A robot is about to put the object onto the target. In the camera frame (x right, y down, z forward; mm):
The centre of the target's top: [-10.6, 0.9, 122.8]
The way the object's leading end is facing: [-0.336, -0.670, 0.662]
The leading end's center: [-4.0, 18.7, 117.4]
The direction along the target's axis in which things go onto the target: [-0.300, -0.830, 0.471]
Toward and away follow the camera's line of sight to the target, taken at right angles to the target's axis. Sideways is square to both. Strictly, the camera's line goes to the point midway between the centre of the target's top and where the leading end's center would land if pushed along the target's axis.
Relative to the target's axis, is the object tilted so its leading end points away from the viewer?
yes
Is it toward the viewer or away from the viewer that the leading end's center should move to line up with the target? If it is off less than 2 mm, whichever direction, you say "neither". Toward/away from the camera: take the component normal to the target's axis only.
toward
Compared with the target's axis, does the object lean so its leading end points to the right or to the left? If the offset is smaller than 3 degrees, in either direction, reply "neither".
left
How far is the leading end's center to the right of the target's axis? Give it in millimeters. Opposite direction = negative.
0.5
